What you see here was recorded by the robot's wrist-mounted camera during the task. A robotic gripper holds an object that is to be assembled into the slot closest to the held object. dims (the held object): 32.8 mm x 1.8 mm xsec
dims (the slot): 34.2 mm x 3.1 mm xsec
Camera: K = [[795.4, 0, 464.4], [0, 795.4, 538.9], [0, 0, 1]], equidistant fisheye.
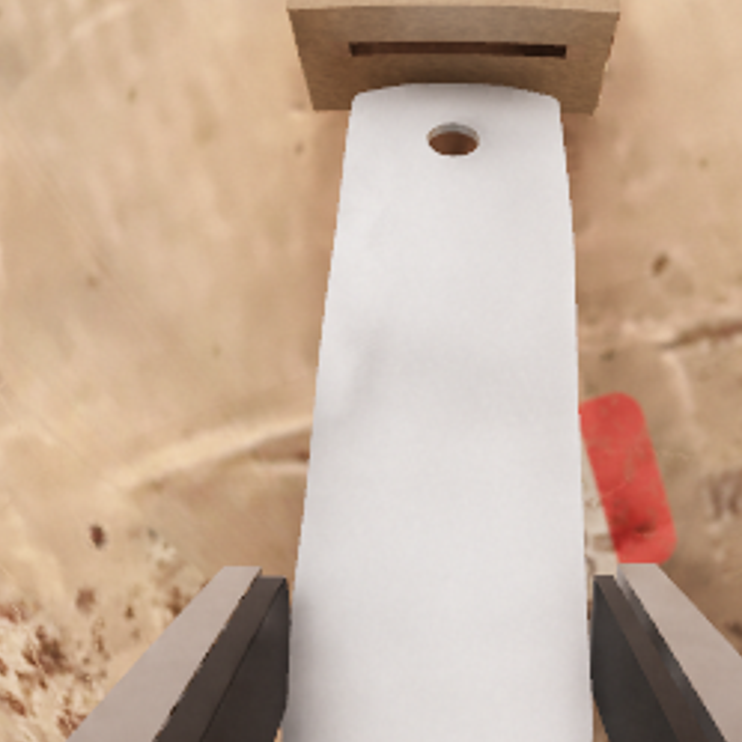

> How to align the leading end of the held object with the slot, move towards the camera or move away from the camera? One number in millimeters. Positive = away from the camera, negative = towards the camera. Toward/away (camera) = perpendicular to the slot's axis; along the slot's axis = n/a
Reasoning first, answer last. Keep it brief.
Leading end at [459, 87], slot at [457, 48]
Gap along the axis ≈ 2.9 mm
Pushed straight in, it lands at [459, 75]
Its miss has a component of 26.9 px away from the camera
Scale that way ≈ 3.97 px/mm
Offset = 26.9 / 3.97 = 6.8 mm
Final answer: -6.8
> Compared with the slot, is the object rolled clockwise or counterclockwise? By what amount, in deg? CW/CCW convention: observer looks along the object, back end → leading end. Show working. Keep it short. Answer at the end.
Across its leading end, its midline runs from [390, 86] to [528, 90]
Matched to the slot, that would run from [390, 87] to [528, 89]
So it's rolled about 1° clockwise
Final answer: Clockwise, 1 degree
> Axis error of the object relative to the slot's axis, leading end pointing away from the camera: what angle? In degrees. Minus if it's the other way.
13
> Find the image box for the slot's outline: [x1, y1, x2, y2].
[348, 43, 567, 58]
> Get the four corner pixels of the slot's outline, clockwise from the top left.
[348, 43], [567, 45], [565, 58], [350, 55]
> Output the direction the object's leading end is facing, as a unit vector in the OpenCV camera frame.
[0.02, -0.93, 0.37]
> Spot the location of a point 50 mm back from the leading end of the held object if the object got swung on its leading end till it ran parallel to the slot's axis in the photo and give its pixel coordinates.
[451, 366]
